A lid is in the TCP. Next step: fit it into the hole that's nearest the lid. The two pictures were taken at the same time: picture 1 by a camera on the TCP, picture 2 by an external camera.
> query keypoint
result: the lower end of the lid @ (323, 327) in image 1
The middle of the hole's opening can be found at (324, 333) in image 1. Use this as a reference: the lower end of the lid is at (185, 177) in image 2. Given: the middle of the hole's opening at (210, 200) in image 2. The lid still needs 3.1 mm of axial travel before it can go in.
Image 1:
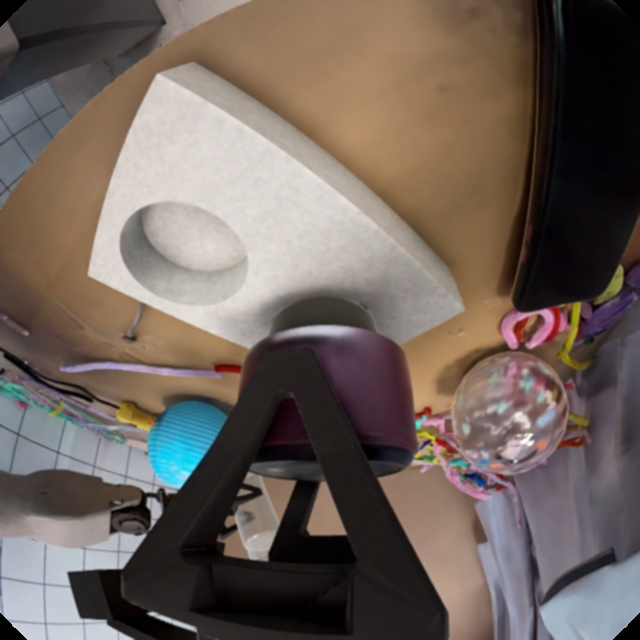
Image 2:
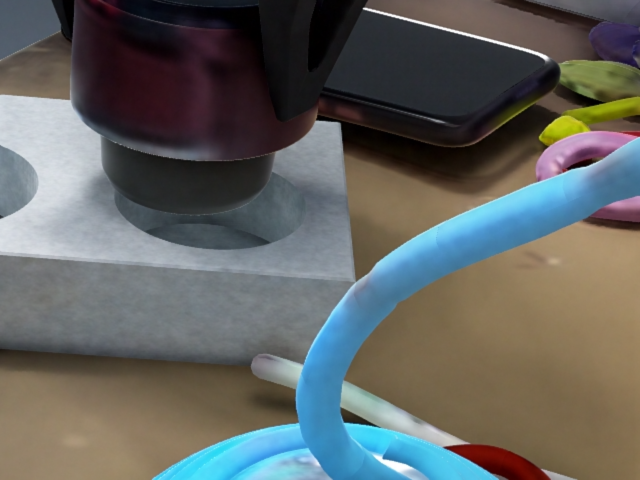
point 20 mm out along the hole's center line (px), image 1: (325, 370)
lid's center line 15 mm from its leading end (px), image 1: (323, 355)
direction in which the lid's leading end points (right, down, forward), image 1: [0.00, -0.80, 0.59]
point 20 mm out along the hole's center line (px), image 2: (216, 137)
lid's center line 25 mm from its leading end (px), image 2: (191, 98)
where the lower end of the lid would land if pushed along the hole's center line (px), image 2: (185, 187)
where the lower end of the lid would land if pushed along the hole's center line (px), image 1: (322, 321)

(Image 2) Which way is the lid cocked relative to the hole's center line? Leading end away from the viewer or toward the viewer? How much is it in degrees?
0.8 degrees away

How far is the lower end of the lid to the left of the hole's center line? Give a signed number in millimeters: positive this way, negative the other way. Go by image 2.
8

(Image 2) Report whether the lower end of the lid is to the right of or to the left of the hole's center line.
left

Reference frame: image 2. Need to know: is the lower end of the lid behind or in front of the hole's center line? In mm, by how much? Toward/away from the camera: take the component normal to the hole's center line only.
7 mm behind

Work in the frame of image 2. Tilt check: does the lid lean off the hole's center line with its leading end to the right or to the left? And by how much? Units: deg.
0.5 degrees right

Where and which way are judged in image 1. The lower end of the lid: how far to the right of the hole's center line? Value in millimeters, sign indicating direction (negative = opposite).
-1

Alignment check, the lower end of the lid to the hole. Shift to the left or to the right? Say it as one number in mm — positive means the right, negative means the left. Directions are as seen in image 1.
1
